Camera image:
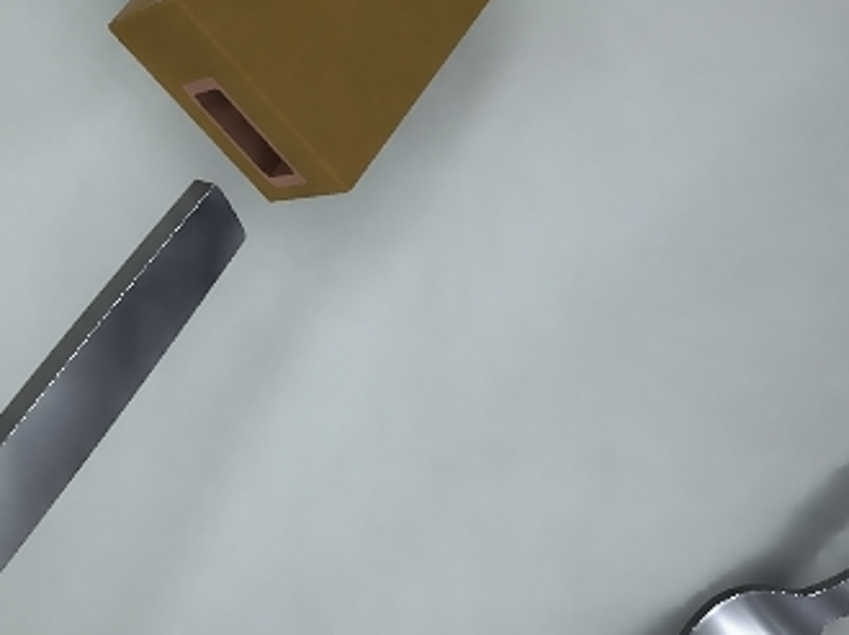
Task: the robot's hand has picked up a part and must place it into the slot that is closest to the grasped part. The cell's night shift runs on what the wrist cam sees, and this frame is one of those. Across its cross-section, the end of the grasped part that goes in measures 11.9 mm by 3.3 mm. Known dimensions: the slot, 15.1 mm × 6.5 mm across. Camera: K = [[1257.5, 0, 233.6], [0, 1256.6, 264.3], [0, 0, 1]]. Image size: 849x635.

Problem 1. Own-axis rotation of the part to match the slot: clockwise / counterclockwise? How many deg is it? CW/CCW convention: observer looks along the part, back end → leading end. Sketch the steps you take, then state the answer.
Across its leading end, its midline runs from (206, 177) to (239, 233)
Matched to the slot, that would run from (195, 176) to (250, 235)
So it's rolled about 24° clockwise
So: Counterclockwise, 24 degrees

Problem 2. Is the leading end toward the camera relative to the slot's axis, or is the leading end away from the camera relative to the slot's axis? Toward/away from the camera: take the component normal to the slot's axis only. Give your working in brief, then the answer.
Leading end at (223, 206), slot at (243, 134)
Gap along the axis ≈ 12.0 mm
Pushed straight in, it lands at (279, 134)
Its miss has a component of 21.9 px toward the camera
Scale that way ≈ 3.63 px/mm
Offset = 21.9 / 3.63 = 6.0 mm
So: Toward

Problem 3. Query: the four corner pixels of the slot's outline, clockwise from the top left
(191, 95), (217, 87), (296, 173), (268, 178)

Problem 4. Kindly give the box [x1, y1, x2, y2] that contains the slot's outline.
[191, 87, 296, 178]

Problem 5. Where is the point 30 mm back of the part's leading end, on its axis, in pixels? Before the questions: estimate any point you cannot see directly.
(69, 405)

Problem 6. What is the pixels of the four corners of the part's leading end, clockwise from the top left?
(196, 174), (216, 180), (249, 236), (230, 230)

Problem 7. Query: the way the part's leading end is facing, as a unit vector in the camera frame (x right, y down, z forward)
[0.56, -0.74, 0.37]
